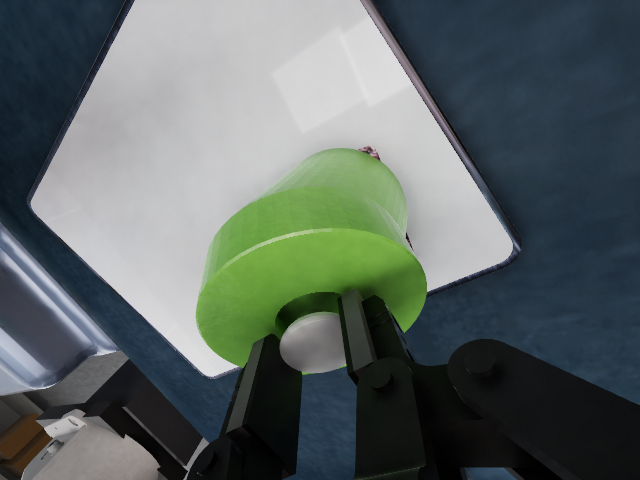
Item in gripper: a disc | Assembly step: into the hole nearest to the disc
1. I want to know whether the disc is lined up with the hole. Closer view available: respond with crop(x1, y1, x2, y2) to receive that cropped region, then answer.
crop(250, 240, 390, 380)
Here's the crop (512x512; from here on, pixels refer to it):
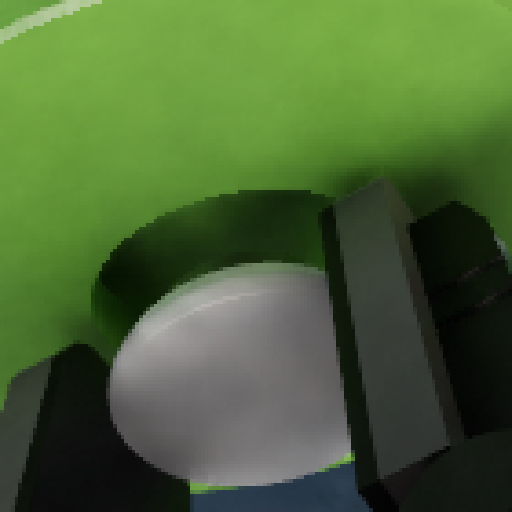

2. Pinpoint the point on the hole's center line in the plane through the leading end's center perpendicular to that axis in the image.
(250, 321)

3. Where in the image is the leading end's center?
(248, 321)

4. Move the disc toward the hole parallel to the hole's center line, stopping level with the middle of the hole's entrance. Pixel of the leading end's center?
(243, 290)

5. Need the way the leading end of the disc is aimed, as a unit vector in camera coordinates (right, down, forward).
[-0.13, -0.51, 0.85]

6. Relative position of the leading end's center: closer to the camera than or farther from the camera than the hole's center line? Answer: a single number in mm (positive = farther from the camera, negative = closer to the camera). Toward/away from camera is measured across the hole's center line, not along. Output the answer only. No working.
-0.1

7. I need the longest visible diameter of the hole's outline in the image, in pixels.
307 px

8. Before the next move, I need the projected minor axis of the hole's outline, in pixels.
180 px

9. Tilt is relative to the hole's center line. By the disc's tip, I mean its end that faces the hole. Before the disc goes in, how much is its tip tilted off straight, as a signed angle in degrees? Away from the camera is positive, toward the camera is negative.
+9°

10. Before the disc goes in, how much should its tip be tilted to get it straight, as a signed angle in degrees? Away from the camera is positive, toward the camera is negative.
-9°

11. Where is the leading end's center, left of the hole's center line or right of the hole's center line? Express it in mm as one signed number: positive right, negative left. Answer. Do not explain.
-0.2

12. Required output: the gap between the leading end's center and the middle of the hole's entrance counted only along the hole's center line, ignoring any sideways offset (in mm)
3.7 mm

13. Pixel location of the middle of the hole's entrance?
(245, 290)

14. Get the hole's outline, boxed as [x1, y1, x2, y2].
[92, 189, 394, 376]

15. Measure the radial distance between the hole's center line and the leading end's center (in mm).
0.2 mm
